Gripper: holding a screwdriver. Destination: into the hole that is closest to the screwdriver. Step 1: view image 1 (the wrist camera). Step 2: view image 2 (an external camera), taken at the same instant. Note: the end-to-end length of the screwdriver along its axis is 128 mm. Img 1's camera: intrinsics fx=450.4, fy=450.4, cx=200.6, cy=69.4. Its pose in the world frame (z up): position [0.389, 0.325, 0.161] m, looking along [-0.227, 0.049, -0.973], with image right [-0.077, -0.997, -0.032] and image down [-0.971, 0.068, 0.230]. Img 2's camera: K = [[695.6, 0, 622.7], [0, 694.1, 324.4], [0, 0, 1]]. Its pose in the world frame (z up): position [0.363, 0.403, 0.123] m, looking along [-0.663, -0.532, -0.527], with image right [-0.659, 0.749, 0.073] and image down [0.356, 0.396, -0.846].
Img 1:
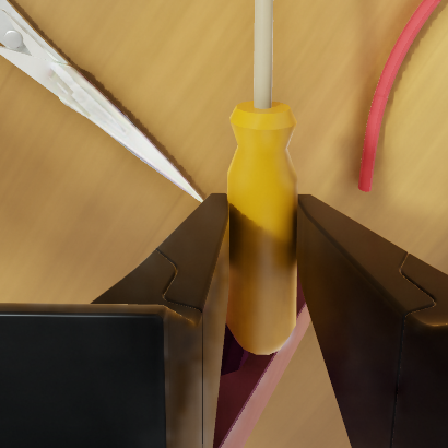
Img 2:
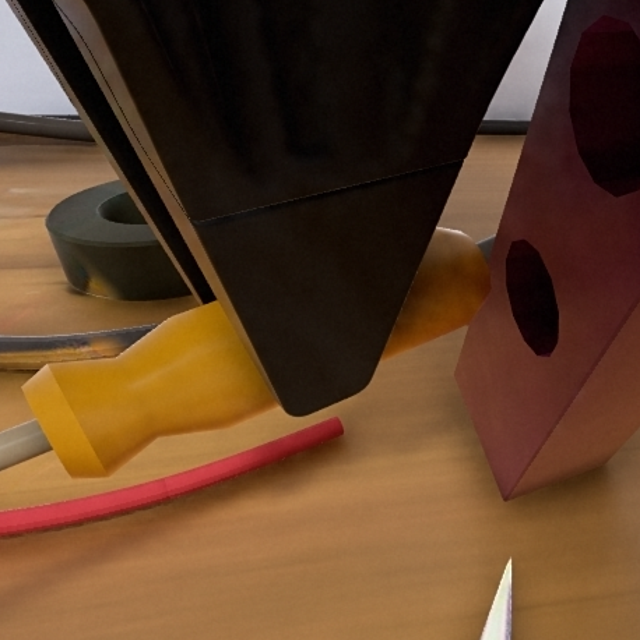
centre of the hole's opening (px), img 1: (211, 340)
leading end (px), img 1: (259, 339)
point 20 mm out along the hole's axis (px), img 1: (229, 271)
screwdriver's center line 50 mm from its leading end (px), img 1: (262, 141)
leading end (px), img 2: (474, 264)
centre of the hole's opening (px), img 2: (530, 298)
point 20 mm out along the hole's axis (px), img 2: (403, 328)
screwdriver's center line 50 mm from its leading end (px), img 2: (127, 401)
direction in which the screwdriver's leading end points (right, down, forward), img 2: [0.71, -0.38, 0.59]
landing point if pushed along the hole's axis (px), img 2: (501, 259)
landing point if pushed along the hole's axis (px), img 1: (255, 355)

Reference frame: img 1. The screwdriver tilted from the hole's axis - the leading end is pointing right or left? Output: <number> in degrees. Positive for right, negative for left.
13

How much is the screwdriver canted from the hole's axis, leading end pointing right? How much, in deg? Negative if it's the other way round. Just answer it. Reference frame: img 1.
13

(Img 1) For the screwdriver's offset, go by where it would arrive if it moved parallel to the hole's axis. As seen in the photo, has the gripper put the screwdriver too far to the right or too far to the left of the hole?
It has put it too far to the right.

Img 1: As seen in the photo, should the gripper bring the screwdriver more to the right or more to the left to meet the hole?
It should bring it more to the left.

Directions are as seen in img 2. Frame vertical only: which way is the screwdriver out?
Toward the top

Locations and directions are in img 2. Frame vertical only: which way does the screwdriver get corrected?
Toward the bottom
